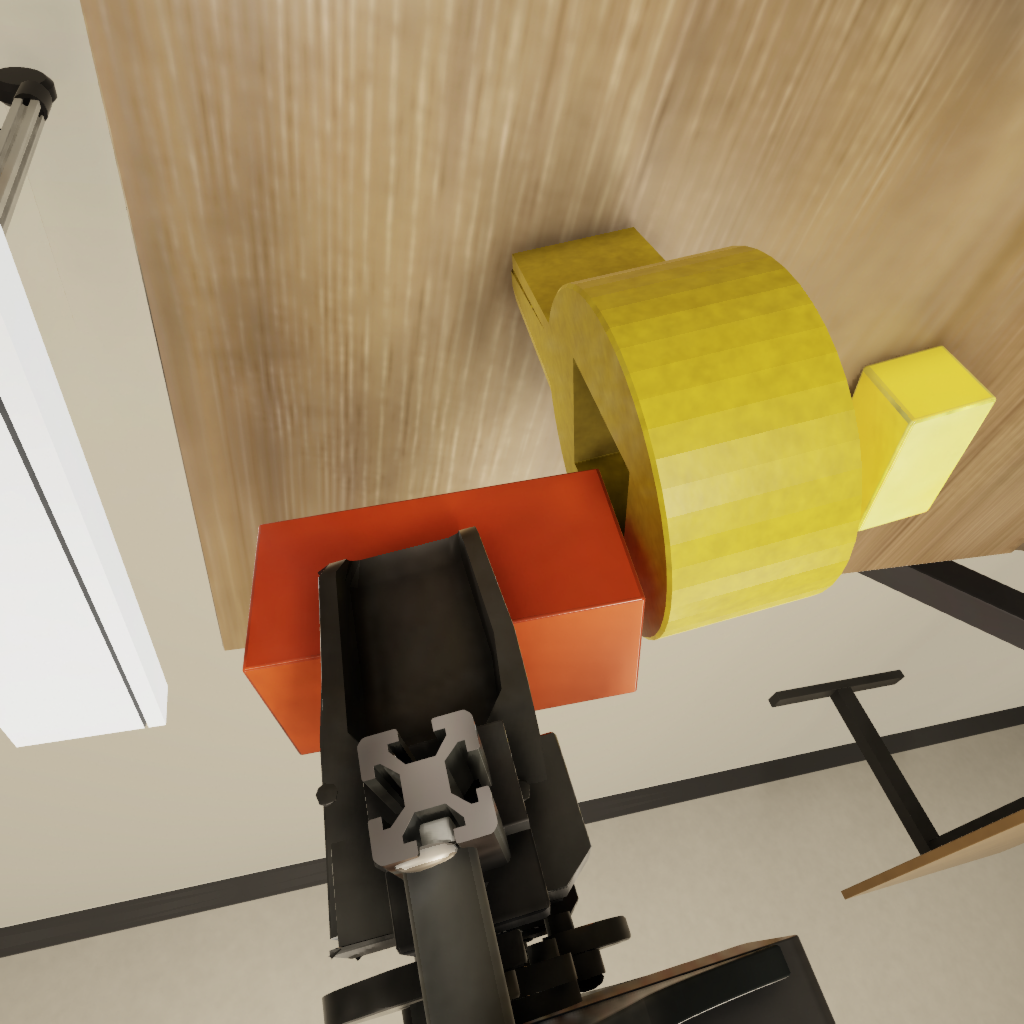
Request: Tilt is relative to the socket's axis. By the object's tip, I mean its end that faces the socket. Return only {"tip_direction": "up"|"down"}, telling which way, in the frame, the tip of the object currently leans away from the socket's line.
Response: {"tip_direction": "down"}
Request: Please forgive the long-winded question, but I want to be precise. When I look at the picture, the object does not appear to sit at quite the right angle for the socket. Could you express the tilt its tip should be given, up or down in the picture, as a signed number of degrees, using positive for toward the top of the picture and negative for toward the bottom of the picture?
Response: +5°
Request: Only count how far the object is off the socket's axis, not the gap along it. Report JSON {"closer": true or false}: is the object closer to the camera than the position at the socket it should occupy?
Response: {"closer": true}
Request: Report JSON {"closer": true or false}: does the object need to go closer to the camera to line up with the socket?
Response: {"closer": false}
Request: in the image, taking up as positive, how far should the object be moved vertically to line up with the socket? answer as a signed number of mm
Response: +21 mm
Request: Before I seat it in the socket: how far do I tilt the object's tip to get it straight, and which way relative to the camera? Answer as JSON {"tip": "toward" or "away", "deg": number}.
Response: {"tip": "away", "deg": 2}
